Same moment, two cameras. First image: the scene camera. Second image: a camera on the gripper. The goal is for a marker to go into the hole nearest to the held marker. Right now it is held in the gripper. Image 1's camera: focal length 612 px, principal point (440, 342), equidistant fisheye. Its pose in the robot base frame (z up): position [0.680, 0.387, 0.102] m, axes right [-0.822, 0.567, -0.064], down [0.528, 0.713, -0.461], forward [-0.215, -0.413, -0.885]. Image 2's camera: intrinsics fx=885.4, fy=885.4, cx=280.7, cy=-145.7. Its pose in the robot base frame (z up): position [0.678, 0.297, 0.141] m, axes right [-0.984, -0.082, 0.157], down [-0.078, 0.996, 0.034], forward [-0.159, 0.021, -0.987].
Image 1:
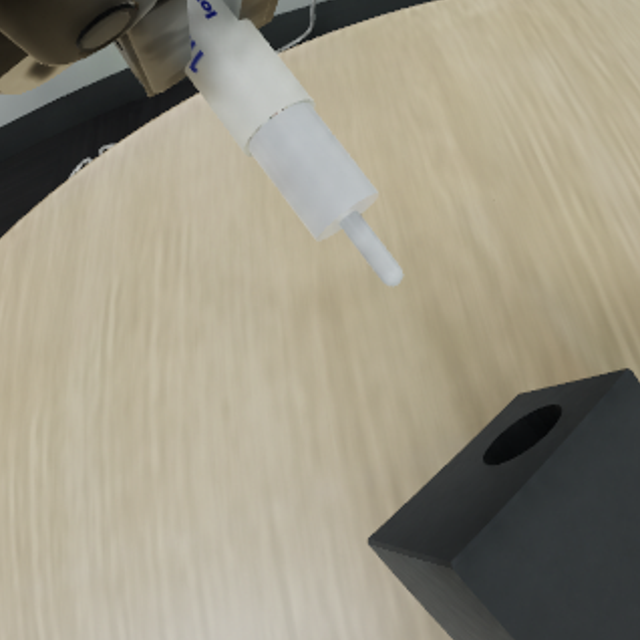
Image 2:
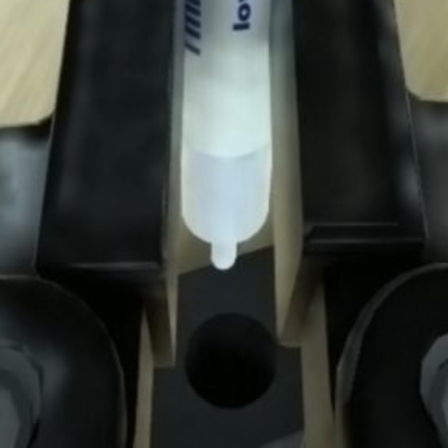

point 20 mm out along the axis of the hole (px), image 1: (433, 312)
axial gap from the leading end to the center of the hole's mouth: 25.5 mm
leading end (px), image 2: (223, 263)
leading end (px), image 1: (398, 284)
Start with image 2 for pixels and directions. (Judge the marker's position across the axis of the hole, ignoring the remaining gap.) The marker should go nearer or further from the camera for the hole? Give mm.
Further, 2.6 mm.
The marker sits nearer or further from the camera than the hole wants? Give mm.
Nearer, 2.6 mm.
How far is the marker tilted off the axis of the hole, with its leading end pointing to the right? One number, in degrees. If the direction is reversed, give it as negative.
1
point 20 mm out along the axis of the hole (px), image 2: (236, 271)
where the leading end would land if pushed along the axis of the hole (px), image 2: (217, 377)
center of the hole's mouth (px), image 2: (231, 358)
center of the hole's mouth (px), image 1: (522, 434)
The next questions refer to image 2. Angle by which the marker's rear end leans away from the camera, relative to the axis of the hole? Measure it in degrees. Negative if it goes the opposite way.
1
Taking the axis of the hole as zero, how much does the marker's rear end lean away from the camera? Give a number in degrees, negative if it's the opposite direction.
1
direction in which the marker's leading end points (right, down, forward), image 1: [0.60, 0.79, 0.10]
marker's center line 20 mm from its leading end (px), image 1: (302, 157)
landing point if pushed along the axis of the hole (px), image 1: (517, 445)
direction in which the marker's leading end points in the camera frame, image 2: [-0.05, 0.85, 0.52]
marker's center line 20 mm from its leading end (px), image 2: (226, 147)
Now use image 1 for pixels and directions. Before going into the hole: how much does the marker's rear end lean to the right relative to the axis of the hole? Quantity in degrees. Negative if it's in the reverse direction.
-1
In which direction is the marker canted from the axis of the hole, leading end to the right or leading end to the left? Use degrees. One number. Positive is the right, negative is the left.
1
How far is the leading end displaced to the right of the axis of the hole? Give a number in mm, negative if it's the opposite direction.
-1.4
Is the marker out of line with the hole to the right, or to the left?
left
